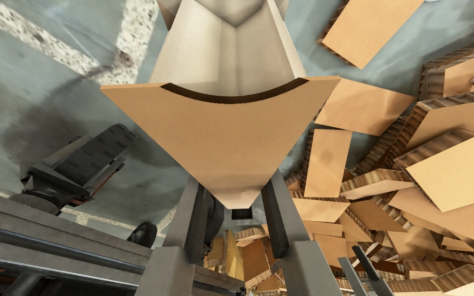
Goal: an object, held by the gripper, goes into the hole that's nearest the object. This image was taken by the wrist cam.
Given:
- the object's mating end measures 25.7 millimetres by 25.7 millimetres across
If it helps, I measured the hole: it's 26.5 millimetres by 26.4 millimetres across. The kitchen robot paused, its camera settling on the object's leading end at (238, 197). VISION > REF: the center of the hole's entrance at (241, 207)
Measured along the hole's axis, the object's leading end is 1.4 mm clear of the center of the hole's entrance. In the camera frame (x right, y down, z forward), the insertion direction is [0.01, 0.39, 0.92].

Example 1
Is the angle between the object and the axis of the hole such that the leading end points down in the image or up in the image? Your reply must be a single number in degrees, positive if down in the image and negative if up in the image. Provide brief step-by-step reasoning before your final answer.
Leading end at (238, 197)
50 mm back along its center line: (237, 190)
If it were straight, that would be at (237, 194)
The difference has a component of 4.4 px up in the image
At about 1.1 px/mm, that's 4.4 / 1.1 = 4.0 mm
Its tail end leans asin(4.0 / 50) = 5° that way, so its leading end points down in the image
=> 5
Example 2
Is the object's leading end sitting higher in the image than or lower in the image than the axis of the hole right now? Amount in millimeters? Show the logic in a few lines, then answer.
Leading end at (238, 197), hole at (241, 207)
Gap along the axis ≈ 1.4 mm
Pushed straight in, it lands at (238, 197)
Its miss has a component of 10.0 px up in the image
Scale that way ≈ 0.84 px/mm
Offset = 10.0 / 0.84 = 11.9 mm
=> Higher, 11.9 mm
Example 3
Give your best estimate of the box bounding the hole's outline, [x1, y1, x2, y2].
[230, 196, 252, 220]
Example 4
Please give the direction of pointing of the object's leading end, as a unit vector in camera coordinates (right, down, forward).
[0.02, 0.47, 0.88]
